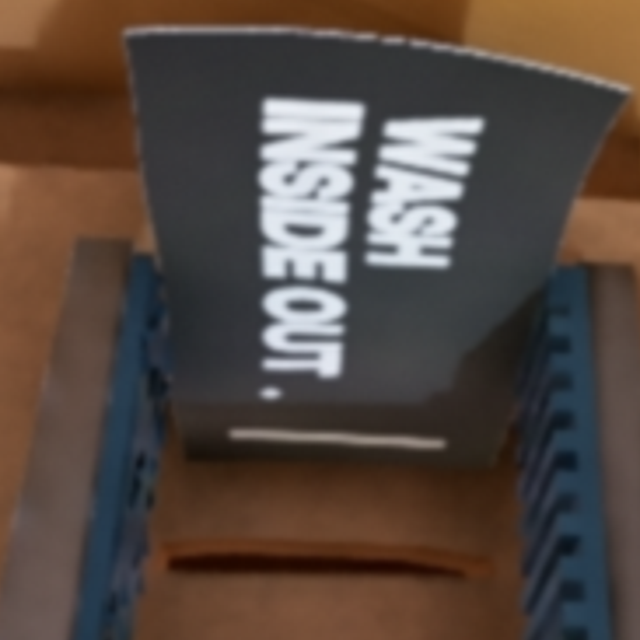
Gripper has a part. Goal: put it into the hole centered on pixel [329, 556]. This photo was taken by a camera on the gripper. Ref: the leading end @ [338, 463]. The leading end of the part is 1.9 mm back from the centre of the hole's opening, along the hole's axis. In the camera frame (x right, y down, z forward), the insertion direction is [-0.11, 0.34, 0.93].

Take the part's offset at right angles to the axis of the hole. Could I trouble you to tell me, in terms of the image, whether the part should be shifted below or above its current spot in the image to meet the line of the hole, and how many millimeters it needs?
Below, 11.6 mm
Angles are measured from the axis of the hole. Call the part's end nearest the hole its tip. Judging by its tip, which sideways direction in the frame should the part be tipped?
Left
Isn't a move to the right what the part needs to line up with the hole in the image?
No
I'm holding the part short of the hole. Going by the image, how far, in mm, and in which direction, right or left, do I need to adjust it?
1.0 mm, left
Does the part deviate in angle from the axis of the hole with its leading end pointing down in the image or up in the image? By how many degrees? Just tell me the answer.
Down, 14 degrees
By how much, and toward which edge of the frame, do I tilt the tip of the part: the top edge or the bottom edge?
14° toward the top edge
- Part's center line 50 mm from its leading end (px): [355, 277]
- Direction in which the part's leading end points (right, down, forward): [-0.07, 0.56, 0.83]
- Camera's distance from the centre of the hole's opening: 18.3 cm
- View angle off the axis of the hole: 6 degrees
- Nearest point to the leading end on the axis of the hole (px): [330, 555]
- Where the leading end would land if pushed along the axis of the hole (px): [337, 465]
